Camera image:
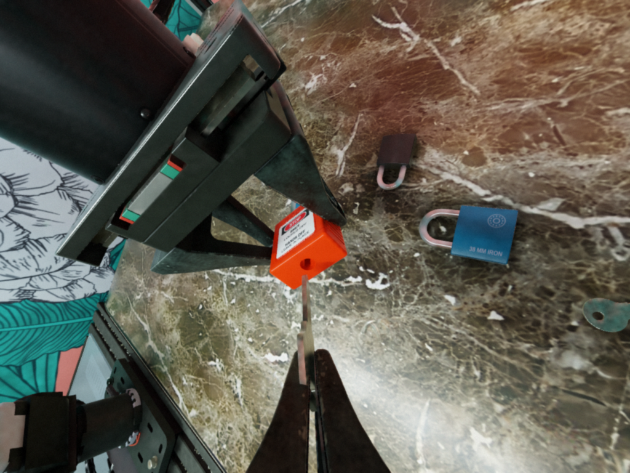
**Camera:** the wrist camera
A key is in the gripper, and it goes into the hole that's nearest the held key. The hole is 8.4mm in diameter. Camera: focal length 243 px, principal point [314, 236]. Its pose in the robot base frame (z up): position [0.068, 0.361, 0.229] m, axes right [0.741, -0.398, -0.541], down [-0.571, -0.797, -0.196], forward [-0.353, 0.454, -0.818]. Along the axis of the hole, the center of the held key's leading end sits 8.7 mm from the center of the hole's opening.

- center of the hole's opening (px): [307, 264]
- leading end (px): [305, 276]
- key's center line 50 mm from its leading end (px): [309, 385]
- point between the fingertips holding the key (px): [311, 358]
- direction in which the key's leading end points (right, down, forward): [-0.06, -0.59, 0.81]
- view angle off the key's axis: 45 degrees
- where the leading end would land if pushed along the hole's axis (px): [304, 264]

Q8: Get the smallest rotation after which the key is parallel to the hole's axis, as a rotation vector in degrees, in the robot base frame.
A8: [0, 0, 0]

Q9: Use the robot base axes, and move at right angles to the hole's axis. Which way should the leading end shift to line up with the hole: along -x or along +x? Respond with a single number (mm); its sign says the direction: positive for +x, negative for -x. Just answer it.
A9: 1.2

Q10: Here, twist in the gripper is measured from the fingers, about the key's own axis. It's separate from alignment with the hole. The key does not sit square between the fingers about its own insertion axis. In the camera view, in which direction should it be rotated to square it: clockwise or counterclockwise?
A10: Clockwise

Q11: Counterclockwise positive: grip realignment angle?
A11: -14°

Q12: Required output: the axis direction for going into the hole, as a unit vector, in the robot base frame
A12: [0.00, 0.86, -0.51]

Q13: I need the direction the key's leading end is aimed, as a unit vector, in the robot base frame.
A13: [0.01, 0.86, -0.52]
